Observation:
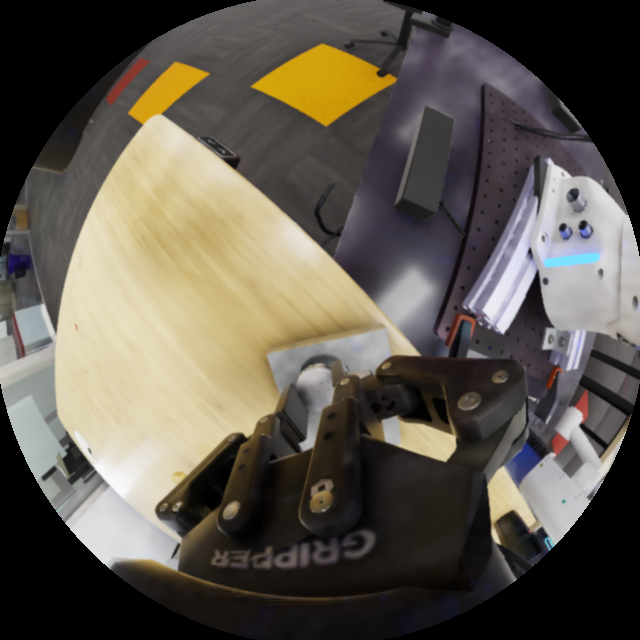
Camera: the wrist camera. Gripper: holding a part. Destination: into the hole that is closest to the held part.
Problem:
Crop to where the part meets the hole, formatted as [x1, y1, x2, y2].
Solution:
[260, 320, 380, 440]
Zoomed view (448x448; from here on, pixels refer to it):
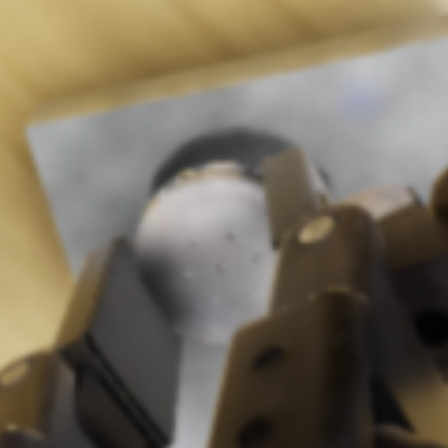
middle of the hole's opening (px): [240, 218]
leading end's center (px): [226, 246]
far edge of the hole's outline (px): [229, 299]
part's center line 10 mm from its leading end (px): [223, 266]
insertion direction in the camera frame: [0.07, -0.19, 0.98]
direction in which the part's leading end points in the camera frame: [0.05, -0.05, 1.00]
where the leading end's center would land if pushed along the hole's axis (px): [230, 217]
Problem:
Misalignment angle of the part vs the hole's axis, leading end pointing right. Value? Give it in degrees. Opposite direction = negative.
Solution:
0
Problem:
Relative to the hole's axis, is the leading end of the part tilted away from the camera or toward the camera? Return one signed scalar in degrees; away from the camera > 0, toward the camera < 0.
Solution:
8
